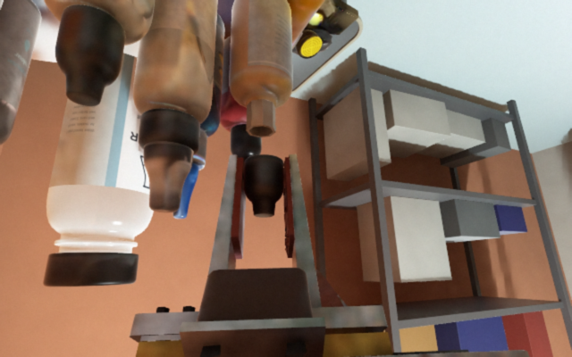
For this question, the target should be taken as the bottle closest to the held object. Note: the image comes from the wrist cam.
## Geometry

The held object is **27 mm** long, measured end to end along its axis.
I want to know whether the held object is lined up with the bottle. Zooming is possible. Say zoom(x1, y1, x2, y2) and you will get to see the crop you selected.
zoom(190, 110, 320, 240)
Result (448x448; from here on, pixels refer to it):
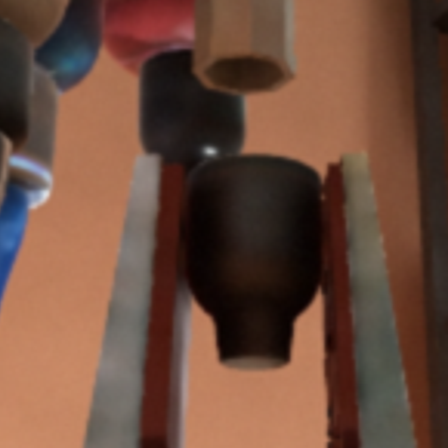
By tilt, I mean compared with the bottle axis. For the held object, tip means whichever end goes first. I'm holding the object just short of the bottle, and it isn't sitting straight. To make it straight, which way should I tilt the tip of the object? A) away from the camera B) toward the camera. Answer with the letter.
B
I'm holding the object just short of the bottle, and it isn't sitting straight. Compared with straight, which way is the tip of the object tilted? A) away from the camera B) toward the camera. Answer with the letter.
A
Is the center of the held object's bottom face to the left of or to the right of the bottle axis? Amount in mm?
1.5 mm right
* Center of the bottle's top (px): (244, 74)
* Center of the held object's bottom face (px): (254, 179)
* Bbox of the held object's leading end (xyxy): [187, 152, 322, 204]
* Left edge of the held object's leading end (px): (186, 179)
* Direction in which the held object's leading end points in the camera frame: [-0.02, -0.94, 0.33]
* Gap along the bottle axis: 16.2 mm
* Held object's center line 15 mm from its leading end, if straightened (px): (254, 280)
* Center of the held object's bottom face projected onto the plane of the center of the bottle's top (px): (254, 77)
